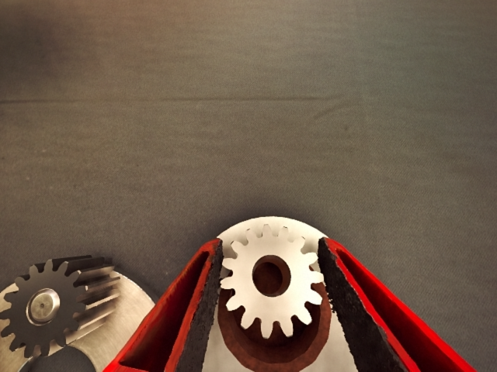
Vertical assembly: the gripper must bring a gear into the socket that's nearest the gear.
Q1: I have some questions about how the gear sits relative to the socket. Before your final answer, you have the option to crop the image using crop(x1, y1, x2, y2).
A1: crop(130, 62, 440, 372)
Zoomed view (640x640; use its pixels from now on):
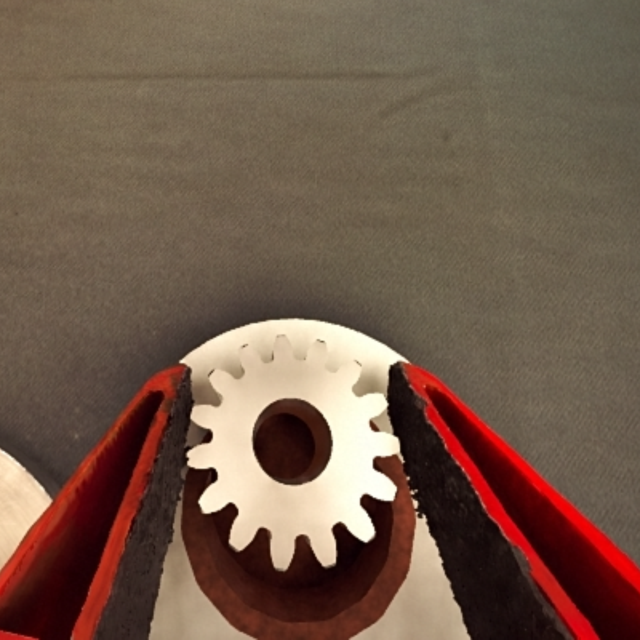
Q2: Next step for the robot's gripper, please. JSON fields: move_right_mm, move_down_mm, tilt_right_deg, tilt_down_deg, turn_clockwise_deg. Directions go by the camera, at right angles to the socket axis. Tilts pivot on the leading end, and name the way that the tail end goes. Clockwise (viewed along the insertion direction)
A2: {"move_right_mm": 3.1, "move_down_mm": 16.5, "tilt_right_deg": 0, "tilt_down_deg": 13, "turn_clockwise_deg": 0}
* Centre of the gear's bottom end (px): (284, 445)
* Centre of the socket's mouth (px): (296, 511)
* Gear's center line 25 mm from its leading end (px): (292, 439)
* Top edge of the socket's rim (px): (294, 410)
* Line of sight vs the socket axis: 18 deg
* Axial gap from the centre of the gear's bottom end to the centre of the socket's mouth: 5.5 mm
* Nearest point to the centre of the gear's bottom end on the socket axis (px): (299, 519)
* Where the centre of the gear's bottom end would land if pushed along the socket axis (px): (283, 441)
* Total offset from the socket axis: 16.8 mm
